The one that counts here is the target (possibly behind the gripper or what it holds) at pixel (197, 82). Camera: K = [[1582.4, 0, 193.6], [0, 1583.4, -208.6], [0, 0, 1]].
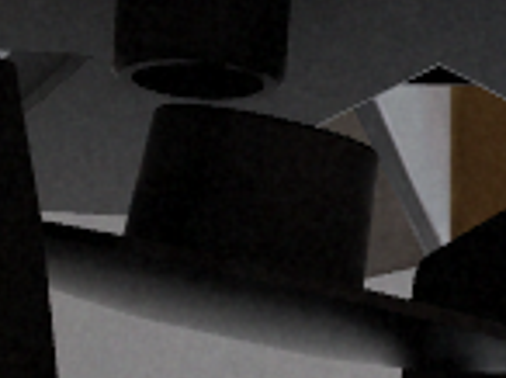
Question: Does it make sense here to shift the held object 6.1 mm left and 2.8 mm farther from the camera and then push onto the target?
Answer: No. Swing the held object's rear end 8° right and 6° closer to the camera, pivoting on its leading end. Then make that move, and slide it straight on.
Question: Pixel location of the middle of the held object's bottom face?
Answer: (267, 131)
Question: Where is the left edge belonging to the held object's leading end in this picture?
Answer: (154, 107)
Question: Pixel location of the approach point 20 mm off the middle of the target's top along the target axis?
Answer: (178, 326)
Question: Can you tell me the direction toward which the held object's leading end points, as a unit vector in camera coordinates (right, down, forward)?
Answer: [0.21, -0.92, 0.32]
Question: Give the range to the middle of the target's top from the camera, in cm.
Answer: 13.8 cm
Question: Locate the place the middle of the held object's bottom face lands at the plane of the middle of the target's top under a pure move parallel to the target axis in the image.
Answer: (270, 79)
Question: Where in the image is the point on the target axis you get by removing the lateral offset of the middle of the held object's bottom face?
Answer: (193, 133)
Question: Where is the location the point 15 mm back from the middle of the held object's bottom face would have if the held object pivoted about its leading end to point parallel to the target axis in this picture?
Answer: (256, 320)
